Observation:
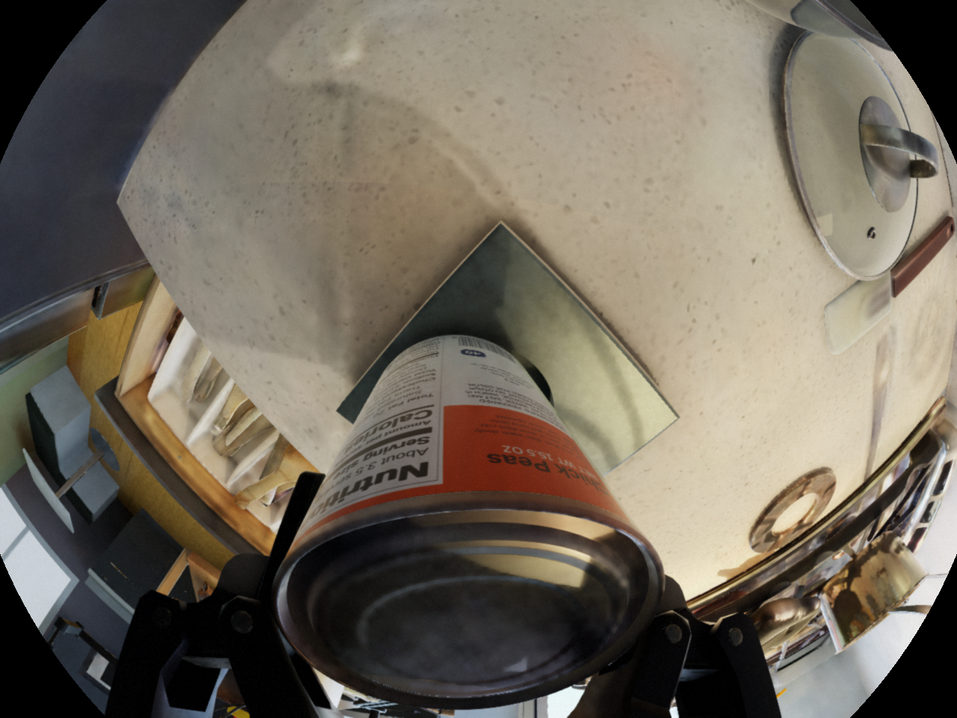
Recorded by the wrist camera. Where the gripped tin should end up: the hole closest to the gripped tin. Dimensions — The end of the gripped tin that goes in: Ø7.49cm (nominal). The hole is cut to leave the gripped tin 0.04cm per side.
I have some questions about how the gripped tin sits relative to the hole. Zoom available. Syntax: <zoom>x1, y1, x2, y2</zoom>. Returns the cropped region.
<zoom>200, 200, 700, 700</zoom>
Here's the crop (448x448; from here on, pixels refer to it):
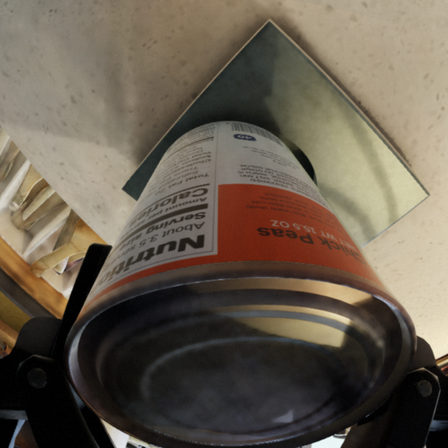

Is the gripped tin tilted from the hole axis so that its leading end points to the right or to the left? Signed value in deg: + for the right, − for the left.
-7

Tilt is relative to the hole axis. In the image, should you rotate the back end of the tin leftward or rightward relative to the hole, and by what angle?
Leftward, 7°

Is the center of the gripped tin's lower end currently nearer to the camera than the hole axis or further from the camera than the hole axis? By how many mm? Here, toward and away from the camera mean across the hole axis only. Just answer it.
nearer, 3.8 mm

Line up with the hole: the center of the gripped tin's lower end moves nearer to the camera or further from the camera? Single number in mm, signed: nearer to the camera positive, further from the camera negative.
-3.8

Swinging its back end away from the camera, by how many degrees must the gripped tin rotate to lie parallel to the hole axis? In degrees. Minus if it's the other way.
11

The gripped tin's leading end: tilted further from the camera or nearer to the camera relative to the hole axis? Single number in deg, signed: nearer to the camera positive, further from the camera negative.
-11
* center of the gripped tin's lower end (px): (228, 193)
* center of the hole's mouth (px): (246, 192)
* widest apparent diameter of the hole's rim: 141 px
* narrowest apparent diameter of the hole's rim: 117 px
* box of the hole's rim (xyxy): [177, 126, 317, 244]
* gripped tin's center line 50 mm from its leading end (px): (232, 249)
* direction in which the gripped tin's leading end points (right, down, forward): [-0.09, -0.25, 0.96]
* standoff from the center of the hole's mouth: 9.5 mm
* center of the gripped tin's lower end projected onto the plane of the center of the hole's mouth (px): (230, 183)
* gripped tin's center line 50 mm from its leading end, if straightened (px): (212, 267)
